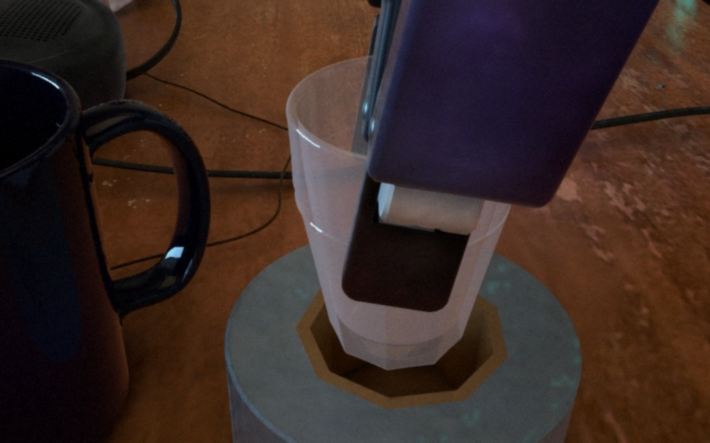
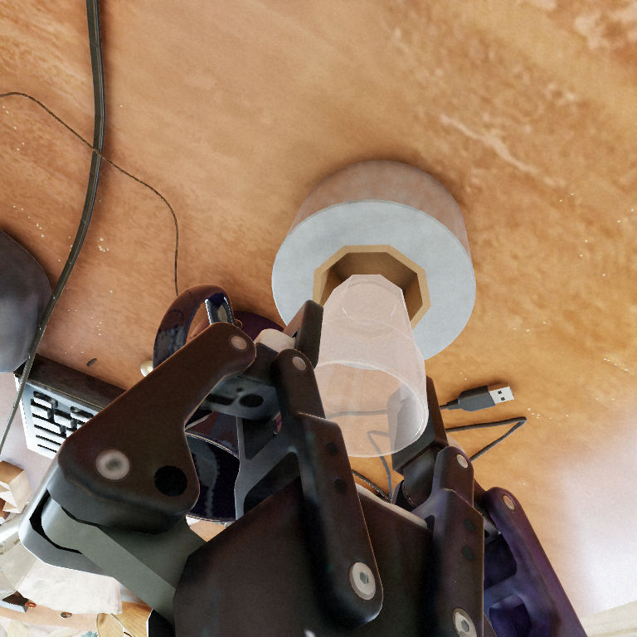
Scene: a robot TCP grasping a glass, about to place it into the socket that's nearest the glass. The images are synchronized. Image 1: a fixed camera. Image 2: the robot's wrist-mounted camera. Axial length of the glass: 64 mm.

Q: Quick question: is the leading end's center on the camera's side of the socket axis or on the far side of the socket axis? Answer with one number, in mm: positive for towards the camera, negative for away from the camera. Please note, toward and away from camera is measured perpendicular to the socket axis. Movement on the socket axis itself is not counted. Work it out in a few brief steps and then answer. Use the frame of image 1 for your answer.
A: Image 1: leading end at (396, 324), socket at (402, 329)
Image 2: leading end at (368, 303), socket at (369, 296)
Let g be the gap along the axis, d the offset away from image 1's camera, and s the offset to the right in image 1
s ≈ -1.6 mm
In image 1 it looks 1.2 mm out along the axis: 0.74 g + 0.67 d = 1.2
In image 2 it looks 3.1 mm out along the axis: 0.56 g - 0.48 d - 0.67 s = 3.1
Solving: g = 2.6 mm, d = -1.1 mm
=> 1.1
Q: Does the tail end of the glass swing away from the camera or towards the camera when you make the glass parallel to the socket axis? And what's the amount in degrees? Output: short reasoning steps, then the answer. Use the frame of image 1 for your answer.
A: If it were straight, the glass would be seen about 48° from end-on
It's seen about 47° from end-on
Its tail end leans 48 - 47 = 1° towards the camera, so its leading end points away from the camera
=> away, 1 deg
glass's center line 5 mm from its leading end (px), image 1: (397, 309)
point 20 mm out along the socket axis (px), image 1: (406, 269)
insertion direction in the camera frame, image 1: [-0.02, 0.82, 0.57]
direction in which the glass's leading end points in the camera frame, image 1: [0.00, 0.81, 0.58]
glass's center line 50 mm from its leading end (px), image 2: (356, 384)
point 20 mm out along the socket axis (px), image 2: (365, 323)
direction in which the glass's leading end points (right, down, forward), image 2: [0.17, -0.62, 0.77]
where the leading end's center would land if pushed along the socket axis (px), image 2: (368, 300)
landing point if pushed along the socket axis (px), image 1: (395, 332)
